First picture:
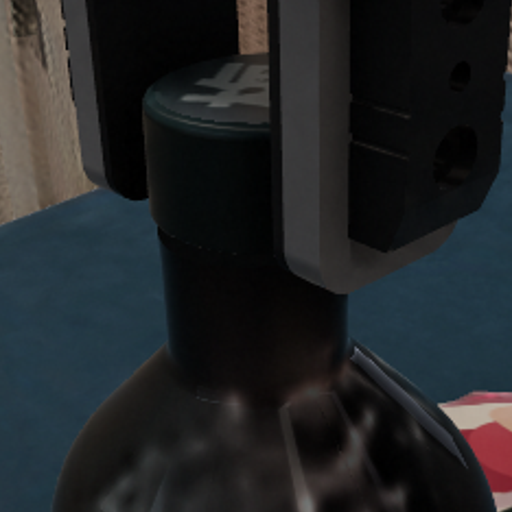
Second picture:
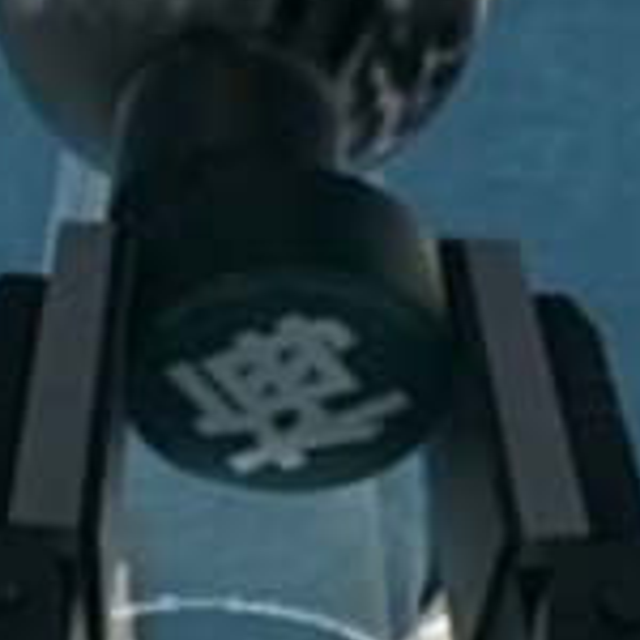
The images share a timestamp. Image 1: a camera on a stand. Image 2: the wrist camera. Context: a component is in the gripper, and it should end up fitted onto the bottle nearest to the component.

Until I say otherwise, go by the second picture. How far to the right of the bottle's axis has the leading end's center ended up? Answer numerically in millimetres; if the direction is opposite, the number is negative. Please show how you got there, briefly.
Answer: Leading end at [283, 284], bottle at [228, 238]
Gap along the axis ≈ 5.0 mm
Pushed straight on, it lands at [282, 249]
Its miss has a component of 53.3 px to the right
Scale that way ≈ 10.24 px/mm
Offset = 53.3 / 10.24 = 5.2 mm
Answer: +5.2

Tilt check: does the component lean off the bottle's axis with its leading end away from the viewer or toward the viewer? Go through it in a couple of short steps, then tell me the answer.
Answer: If it were straight, the component would be seen about 44° from end-on
It's seen about 43° from end-on
Its back end leans 44 - 43 = 1° toward the viewer, so its leading end points away from the viewer
Answer: Away

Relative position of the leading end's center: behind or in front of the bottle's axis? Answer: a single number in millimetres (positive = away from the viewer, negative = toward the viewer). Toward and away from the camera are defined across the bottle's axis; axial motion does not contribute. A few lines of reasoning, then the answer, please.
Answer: The second picture: leading end at [283, 284], bottle at [228, 238]
The first picture: leading end at [271, 202], bottle at [251, 223]
Let g be the gap along the axis, d the offset away from the second picture's camera, and s the offset to the right in the second picture
s ≈ 5.2 mm
In the second picture it looks 4.3 mm out along the axis: 0.67 g + 0.74 d - 0.02 s = 4.3
In the first picture it looks 2.4 mm out along the axis: 0.9 g - 0.31 d - 0.31 s = 2.4
Solving: g = 5.0 mm, d = 1.5 mm
Answer: +1.5
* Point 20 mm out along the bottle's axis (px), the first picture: [242, 74]
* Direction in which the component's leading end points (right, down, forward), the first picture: [0.09, 0.90, 0.42]
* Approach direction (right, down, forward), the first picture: [0.12, 0.90, 0.43]
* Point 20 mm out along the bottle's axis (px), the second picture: [226, 391]
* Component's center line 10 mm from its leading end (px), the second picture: [285, 358]
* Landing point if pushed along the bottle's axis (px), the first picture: [273, 238]

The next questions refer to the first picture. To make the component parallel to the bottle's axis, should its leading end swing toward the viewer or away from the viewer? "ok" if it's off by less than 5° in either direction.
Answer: ok

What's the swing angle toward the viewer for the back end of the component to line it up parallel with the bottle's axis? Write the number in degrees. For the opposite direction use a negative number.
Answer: +1
